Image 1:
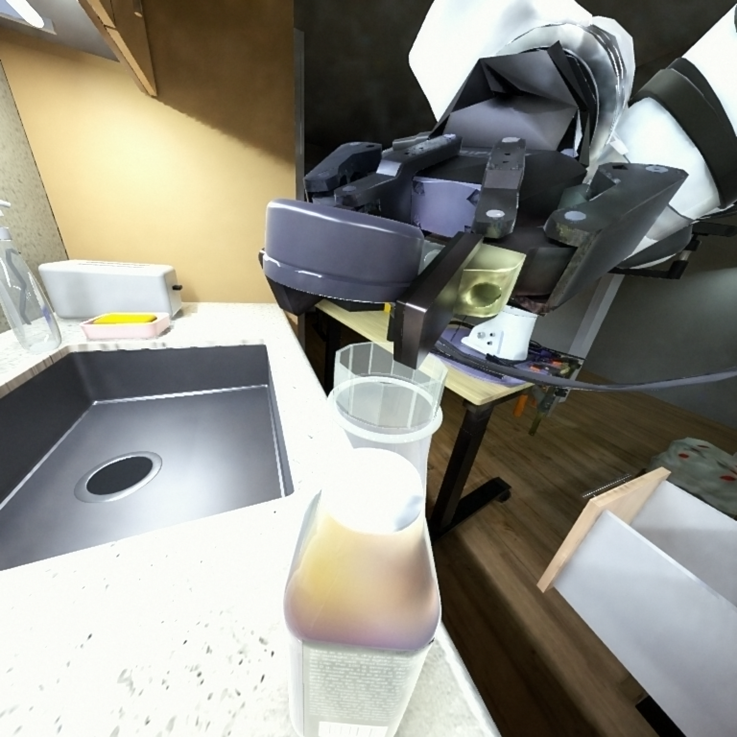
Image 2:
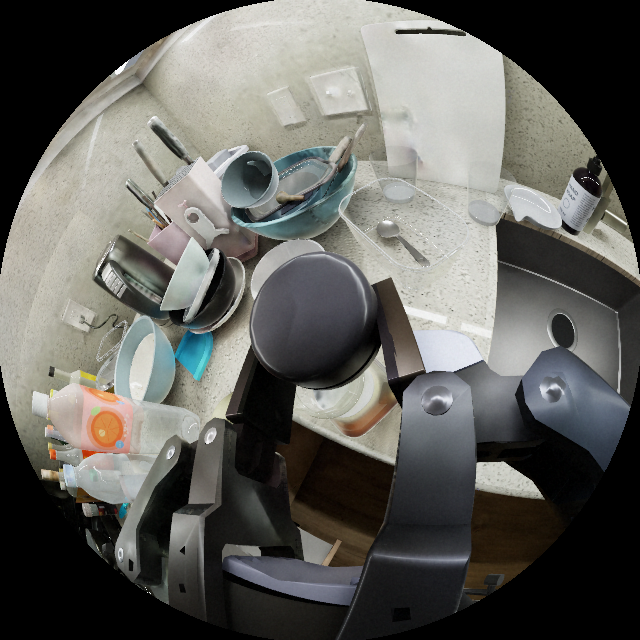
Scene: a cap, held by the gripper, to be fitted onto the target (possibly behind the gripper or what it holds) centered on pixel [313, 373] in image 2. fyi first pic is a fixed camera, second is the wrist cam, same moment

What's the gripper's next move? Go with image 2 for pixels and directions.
Swing the cap's tail end 5.8 degrees to the right, pivoting on its leading end. Shift the cap 11.6 mm to the left and 10.9 mm toward the bottom of the picture. Then guide it straight on.
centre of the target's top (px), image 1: [390, 360]
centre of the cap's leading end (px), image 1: [343, 281]
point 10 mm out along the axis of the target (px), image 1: [394, 329]
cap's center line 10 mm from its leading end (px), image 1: [348, 241]
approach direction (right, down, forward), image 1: [-0.10, 0.91, 0.41]
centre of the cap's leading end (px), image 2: [323, 327]
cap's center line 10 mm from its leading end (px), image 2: [308, 315]
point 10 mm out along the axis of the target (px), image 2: [304, 369]
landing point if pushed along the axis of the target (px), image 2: [340, 345]
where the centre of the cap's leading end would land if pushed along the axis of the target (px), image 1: [338, 356]

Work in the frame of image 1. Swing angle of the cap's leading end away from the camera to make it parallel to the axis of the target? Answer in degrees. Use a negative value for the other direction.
-3.6

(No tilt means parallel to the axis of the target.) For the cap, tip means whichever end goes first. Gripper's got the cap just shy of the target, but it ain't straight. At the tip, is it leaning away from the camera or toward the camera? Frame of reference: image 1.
Away

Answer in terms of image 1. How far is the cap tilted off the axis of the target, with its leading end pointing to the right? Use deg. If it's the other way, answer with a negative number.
-4.6

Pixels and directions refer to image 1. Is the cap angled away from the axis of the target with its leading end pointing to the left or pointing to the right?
left
